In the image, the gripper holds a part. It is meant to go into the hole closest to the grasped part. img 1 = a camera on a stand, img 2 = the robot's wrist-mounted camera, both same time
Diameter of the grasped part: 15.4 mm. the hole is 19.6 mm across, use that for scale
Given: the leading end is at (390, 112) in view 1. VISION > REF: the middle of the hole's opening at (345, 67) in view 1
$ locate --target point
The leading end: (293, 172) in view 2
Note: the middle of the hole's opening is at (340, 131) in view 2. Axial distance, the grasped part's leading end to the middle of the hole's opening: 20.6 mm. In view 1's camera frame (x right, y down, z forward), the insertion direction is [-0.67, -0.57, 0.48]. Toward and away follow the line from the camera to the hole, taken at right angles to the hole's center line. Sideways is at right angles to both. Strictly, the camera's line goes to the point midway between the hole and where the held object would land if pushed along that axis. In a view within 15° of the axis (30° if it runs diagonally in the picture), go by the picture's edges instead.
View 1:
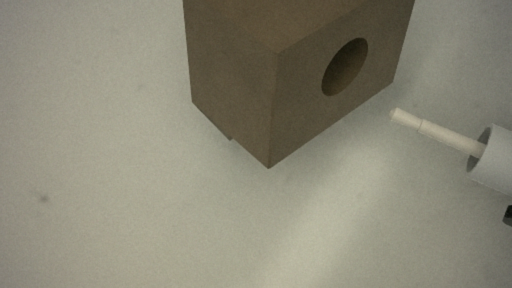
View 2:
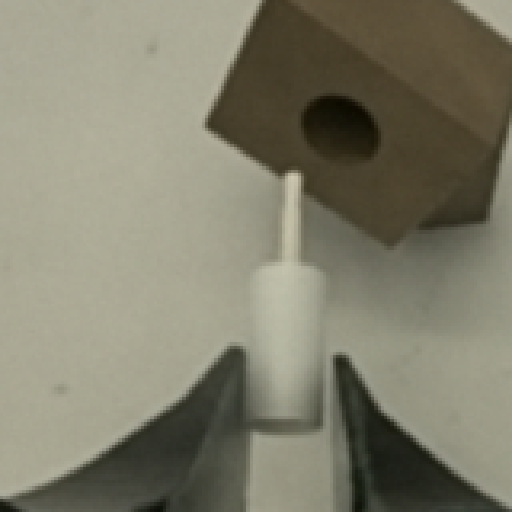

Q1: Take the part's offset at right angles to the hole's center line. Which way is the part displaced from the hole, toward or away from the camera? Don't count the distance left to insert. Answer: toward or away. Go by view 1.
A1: toward

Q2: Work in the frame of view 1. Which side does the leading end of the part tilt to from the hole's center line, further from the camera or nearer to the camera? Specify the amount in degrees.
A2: 23° nearer

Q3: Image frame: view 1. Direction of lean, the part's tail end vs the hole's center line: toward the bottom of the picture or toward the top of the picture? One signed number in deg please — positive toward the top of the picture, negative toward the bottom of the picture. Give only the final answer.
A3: 12

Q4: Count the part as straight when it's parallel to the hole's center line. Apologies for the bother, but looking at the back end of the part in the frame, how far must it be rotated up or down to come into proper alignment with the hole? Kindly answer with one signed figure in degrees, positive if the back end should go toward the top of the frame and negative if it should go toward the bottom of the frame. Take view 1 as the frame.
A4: -12°
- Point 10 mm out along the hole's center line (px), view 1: (371, 85)
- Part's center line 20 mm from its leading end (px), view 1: (460, 142)
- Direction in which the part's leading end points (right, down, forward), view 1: [-0.90, -0.41, 0.14]
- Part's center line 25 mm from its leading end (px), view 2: (289, 279)
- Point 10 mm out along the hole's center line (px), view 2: (326, 158)
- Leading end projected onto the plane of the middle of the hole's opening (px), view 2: (324, 117)
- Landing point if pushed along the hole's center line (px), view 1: (334, 72)

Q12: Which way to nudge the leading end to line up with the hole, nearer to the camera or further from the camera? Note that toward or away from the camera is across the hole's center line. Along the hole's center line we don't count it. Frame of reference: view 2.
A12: Further

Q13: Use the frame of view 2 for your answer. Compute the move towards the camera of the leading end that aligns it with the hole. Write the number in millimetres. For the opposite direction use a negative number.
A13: -1

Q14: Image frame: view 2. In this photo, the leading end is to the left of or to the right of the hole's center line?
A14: Left

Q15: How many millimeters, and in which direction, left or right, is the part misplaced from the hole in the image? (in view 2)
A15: 5 mm, left

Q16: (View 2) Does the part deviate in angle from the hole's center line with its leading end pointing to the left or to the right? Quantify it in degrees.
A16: 23° left

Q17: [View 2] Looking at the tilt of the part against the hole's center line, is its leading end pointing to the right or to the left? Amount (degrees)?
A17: 23° left
